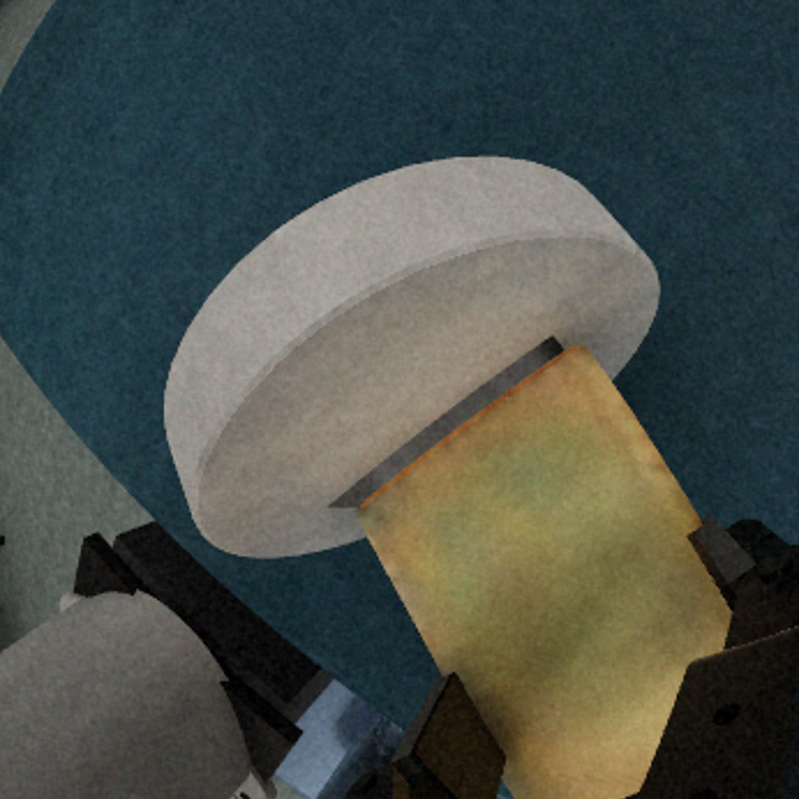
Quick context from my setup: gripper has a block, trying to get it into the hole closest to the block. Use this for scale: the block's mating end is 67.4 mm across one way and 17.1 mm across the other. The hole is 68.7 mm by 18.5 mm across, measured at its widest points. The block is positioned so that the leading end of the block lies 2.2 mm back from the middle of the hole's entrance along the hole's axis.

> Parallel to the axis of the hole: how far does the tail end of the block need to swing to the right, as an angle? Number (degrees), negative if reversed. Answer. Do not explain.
-1
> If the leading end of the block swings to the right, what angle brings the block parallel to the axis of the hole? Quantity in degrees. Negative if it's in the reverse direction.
+1
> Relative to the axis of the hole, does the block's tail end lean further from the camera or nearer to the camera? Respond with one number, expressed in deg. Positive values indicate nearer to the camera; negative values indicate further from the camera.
-1
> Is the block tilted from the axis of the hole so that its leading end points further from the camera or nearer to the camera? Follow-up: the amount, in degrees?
Nearer, 1°
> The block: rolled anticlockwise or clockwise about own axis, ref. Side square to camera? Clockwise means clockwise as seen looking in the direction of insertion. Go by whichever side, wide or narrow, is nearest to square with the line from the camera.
Anticlockwise
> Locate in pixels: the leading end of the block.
[468, 427]
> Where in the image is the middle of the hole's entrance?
[445, 431]
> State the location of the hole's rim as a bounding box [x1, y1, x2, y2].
[326, 334, 571, 507]
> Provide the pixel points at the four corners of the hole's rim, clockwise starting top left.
[326, 507], [552, 334], [571, 358], [367, 507]
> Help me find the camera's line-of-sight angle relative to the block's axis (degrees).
71°
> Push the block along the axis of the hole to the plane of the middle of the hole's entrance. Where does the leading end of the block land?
[464, 419]
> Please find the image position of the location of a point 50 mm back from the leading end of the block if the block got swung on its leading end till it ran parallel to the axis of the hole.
[577, 610]
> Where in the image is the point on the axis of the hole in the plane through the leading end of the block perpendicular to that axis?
[450, 438]
